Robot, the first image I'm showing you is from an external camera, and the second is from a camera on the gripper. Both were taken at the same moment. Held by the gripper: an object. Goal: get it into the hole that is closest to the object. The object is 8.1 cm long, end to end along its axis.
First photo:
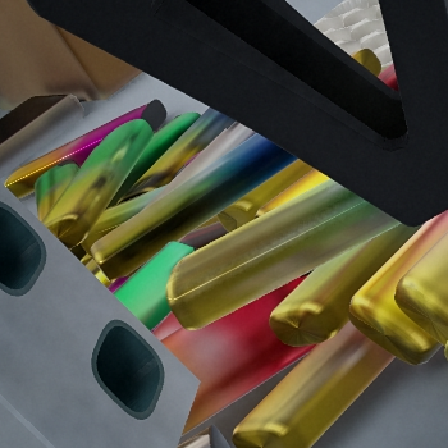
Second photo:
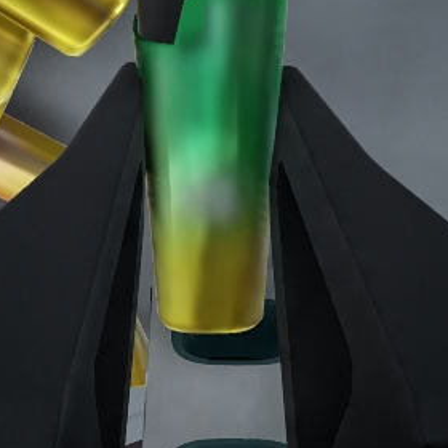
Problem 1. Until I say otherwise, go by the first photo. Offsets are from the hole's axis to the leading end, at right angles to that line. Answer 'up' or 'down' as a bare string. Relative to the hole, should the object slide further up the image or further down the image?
down
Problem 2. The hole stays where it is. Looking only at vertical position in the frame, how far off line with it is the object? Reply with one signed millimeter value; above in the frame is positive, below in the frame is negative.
+3.6 mm
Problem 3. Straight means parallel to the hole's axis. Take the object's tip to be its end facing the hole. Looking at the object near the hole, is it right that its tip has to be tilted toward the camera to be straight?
No
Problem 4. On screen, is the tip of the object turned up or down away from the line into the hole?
up
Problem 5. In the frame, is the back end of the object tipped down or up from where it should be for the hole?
down
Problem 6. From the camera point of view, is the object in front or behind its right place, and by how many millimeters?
Behind, 5.1 mm
